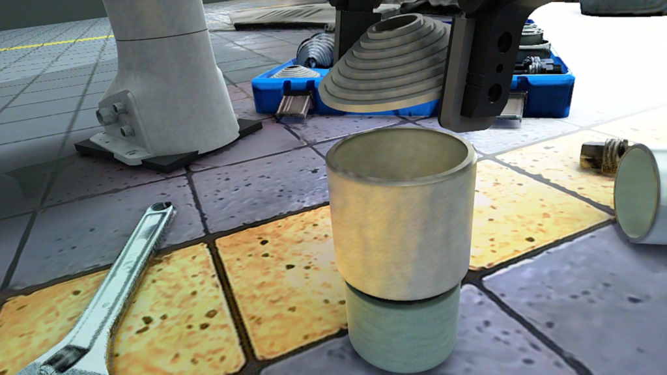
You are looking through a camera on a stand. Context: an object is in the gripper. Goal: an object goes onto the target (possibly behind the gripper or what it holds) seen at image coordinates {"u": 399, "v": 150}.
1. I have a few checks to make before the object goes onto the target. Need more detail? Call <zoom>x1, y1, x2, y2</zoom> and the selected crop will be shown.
<zoom>240, 0, 580, 340</zoom>
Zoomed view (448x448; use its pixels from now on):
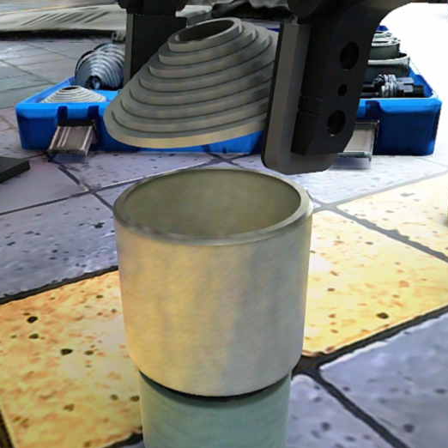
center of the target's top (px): (210, 197)
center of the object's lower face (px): (216, 95)
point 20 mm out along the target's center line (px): (209, 142)
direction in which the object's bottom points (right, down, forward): [0.27, 0.81, 0.53]
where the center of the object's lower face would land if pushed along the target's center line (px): (217, 194)
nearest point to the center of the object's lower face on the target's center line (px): (208, 97)

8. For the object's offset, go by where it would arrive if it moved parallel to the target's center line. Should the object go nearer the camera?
Yes

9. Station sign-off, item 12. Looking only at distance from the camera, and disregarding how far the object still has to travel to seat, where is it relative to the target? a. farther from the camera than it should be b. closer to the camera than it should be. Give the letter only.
a

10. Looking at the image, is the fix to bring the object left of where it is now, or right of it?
The fix is to bring it left.

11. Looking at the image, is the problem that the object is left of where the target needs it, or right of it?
It's right of it.

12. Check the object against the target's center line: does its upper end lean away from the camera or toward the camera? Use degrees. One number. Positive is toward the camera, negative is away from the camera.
8

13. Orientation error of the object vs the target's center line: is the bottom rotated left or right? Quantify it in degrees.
10 degrees right

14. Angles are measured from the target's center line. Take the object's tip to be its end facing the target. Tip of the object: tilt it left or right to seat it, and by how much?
Left by 10°
